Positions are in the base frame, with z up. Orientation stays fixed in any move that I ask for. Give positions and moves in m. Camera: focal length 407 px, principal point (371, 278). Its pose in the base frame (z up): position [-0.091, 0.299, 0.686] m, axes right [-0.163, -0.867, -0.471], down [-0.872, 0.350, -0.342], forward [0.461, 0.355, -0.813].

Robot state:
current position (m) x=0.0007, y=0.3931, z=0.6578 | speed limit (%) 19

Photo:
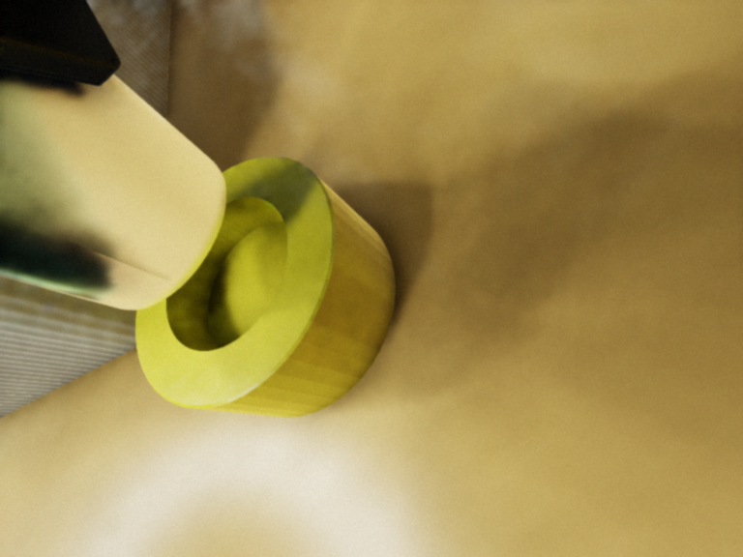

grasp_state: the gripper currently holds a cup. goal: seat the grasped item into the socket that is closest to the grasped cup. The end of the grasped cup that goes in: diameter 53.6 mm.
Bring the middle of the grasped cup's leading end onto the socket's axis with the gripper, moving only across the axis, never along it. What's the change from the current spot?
x=-0.0049, y=-0.0011, z=0.0000
